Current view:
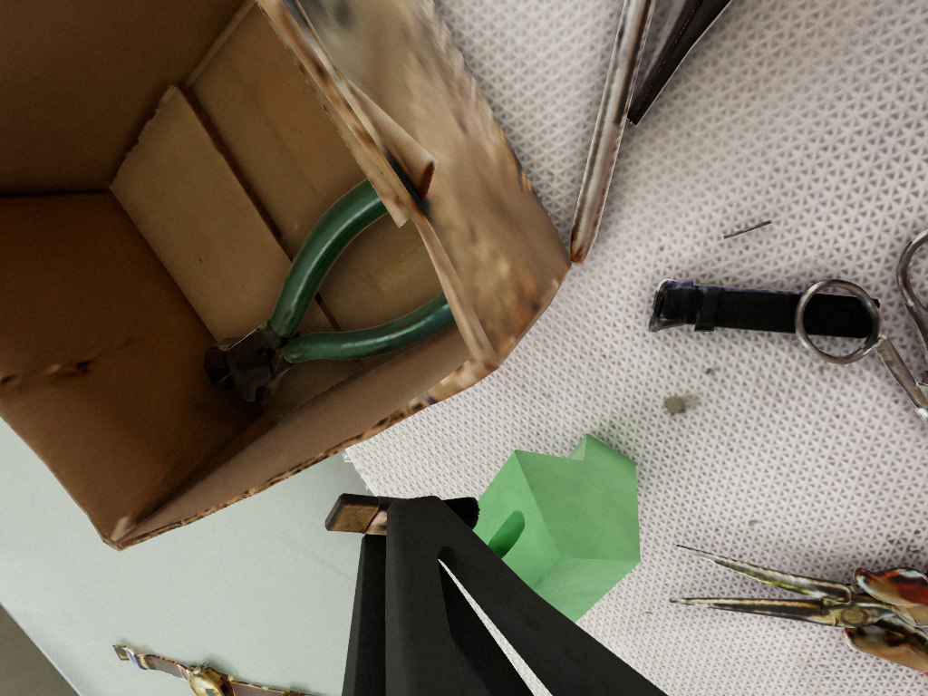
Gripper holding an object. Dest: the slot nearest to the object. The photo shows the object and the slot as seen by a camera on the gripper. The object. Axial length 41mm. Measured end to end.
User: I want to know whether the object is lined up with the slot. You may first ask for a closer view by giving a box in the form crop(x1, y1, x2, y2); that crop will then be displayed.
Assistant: crop(240, 286, 650, 696)
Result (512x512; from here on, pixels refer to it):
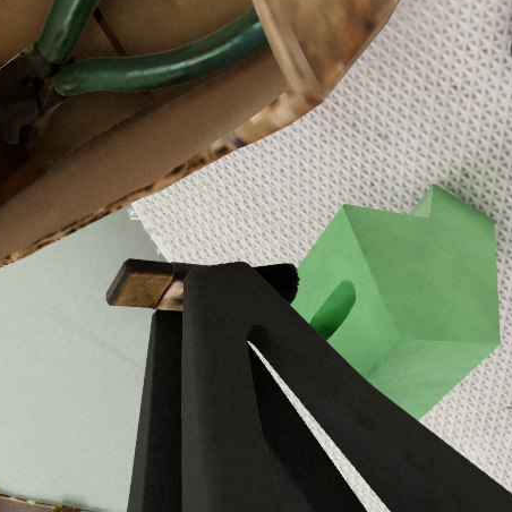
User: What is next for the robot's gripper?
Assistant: Tilt the object's rear end 3° away from the camera, pivoting on its leading end. Shift the object 3.4 mm down in the image and 7.0 mm away from the camera. Then slide it straight in.
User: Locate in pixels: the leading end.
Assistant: x=290, y=296
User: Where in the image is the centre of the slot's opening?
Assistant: x=331, y=314
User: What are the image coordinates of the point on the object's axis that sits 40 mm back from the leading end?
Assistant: x=119, y=282
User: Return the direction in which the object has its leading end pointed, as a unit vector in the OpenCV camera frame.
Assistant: [0.84, 0.25, 0.49]
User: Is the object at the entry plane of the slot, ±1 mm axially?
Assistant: No
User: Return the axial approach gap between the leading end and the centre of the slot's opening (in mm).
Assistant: 16.3 mm
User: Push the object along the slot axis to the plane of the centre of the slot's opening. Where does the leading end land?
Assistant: x=348, y=301
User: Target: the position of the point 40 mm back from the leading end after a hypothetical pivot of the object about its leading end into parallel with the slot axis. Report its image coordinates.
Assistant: x=116, y=281
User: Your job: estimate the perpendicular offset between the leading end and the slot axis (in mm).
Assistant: 7.8 mm
